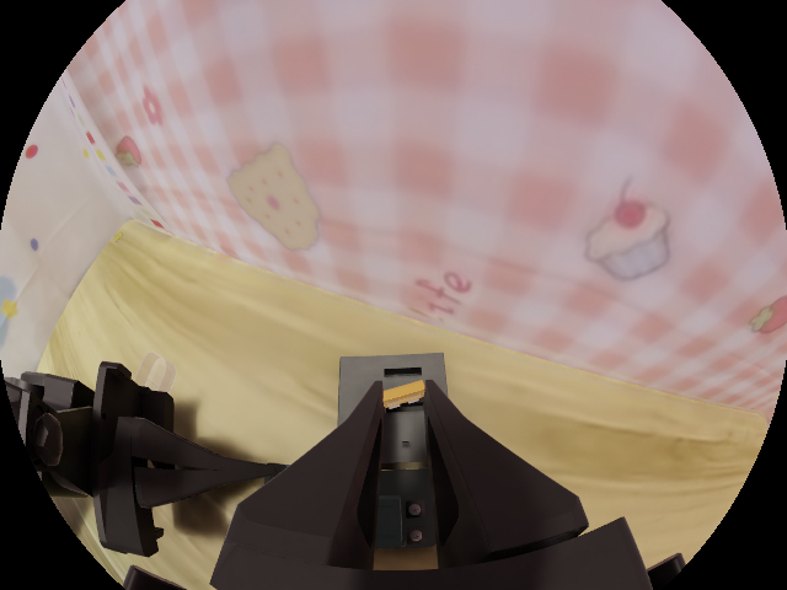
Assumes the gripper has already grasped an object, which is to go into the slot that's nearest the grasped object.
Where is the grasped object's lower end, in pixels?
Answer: (404, 404)

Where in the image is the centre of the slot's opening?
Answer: (404, 407)

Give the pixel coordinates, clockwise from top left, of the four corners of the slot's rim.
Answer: (384, 403), (423, 402), (424, 410), (384, 412)

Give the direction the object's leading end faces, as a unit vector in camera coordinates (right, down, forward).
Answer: [0.07, 0.66, 0.75]

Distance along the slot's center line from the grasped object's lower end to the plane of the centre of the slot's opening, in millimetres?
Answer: Hard to tell when looking along the axis: probably 0 to 12 mm. A side view would help.

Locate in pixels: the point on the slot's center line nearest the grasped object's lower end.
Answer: (404, 405)

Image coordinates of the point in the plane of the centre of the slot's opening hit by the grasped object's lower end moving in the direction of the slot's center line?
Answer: (404, 406)

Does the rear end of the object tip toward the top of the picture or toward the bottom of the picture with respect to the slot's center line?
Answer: Up

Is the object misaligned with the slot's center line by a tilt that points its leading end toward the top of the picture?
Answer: No

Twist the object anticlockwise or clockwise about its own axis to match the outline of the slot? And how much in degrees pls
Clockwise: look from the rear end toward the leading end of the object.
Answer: 15 deg clockwise

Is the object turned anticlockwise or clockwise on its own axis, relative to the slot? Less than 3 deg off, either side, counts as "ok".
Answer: Anticlockwise

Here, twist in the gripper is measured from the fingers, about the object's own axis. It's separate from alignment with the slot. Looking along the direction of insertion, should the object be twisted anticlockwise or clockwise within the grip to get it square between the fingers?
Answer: clockwise

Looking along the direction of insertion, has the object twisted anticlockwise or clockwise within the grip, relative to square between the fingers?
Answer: anticlockwise

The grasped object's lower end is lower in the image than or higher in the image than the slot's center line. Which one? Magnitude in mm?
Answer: 0 mm
